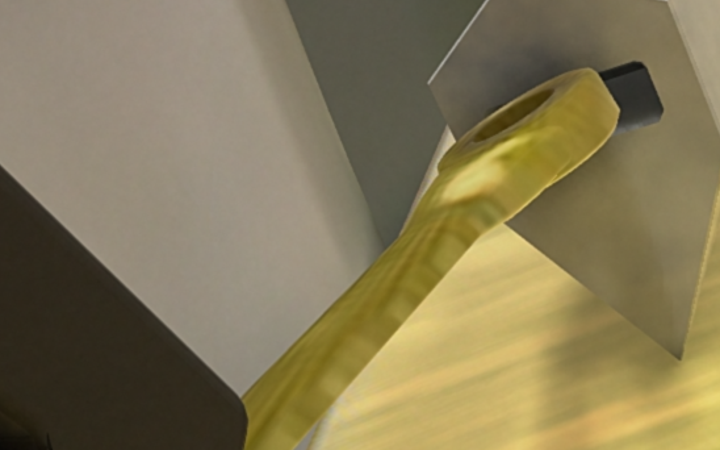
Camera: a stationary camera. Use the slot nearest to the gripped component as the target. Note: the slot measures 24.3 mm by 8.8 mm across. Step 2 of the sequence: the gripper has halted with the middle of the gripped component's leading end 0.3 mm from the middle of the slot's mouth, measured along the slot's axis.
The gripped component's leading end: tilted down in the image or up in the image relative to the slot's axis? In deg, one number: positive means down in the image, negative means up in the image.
-4.1
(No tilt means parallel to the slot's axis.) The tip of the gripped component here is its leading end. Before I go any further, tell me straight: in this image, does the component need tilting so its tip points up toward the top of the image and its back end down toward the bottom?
No
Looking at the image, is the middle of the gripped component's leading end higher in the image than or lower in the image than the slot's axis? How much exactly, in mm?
Higher, 2 mm
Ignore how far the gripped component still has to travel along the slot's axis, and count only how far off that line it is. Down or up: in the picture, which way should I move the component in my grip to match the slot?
down
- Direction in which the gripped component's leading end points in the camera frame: [0.40, -0.45, 0.80]
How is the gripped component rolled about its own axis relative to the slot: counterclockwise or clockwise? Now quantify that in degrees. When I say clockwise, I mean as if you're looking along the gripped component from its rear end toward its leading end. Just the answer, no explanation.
Counterclockwise, 9.0°
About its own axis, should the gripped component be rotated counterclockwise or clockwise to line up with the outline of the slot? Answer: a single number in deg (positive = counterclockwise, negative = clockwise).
-9.0
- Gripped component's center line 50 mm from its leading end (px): (347, 335)
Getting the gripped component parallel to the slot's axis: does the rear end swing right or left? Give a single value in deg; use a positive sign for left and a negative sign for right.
-7.0
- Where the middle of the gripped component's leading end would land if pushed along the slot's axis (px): (565, 100)
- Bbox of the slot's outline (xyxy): [480, 57, 668, 167]
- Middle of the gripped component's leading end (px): (565, 101)
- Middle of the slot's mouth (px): (571, 115)
